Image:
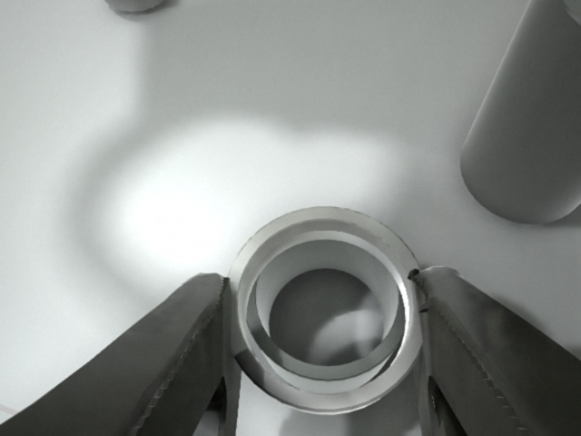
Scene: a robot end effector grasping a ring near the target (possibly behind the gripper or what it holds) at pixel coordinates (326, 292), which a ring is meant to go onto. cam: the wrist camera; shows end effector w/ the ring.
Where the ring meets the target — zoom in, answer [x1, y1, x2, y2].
[230, 126, 540, 436]
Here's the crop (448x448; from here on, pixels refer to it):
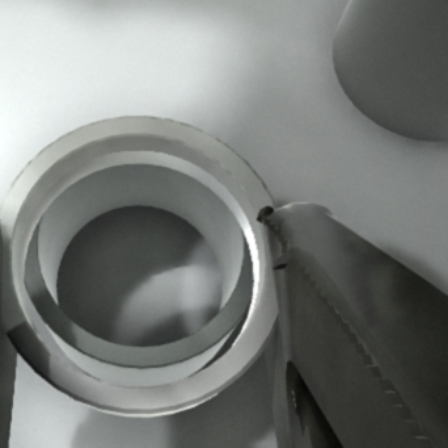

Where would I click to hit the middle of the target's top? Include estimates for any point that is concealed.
[139, 240]

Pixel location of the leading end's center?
[137, 272]

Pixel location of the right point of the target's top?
[264, 238]

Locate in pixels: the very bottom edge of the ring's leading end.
[141, 417]

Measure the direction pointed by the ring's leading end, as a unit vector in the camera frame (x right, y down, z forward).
[0.07, 0.37, 0.92]

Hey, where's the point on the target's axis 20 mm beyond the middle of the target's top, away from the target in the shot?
[140, 175]

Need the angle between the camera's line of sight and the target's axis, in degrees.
15

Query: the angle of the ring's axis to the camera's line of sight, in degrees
12

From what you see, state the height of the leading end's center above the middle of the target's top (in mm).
6.2

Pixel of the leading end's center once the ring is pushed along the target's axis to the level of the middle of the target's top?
[137, 286]

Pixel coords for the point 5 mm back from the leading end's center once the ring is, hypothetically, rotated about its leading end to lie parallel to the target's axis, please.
[137, 259]

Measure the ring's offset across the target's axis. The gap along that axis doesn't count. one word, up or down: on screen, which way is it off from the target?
down

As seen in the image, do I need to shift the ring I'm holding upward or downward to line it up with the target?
upward
